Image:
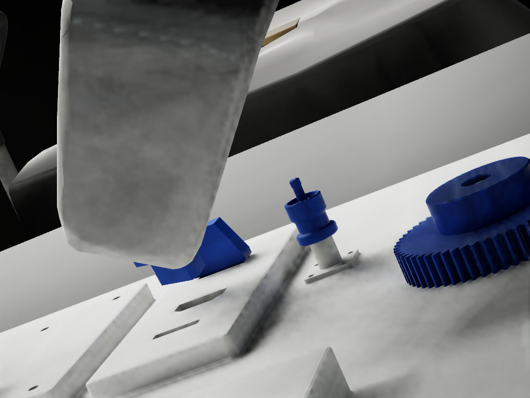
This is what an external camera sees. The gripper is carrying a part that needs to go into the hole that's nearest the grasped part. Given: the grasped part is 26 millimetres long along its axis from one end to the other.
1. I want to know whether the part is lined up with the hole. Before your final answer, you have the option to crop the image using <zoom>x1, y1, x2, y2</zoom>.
<zoom>130, 210, 260, 340</zoom>
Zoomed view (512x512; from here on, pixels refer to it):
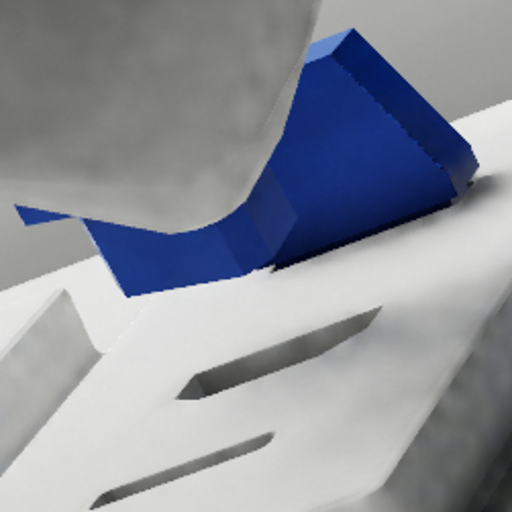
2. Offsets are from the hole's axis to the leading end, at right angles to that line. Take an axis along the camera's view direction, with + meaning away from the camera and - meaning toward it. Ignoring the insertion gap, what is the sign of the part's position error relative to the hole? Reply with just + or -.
+
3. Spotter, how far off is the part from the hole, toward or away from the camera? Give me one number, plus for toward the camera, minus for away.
-6.8 mm
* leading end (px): (203, 259)
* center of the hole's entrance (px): (277, 355)
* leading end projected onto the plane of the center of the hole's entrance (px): (245, 352)
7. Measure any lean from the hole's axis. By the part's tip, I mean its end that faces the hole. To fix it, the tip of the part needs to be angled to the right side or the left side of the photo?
It needs to be angled to the left side.
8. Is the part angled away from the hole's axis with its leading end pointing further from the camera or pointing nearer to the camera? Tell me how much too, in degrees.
further, 15 degrees
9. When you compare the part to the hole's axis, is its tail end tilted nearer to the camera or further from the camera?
nearer
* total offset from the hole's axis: 7.2 mm
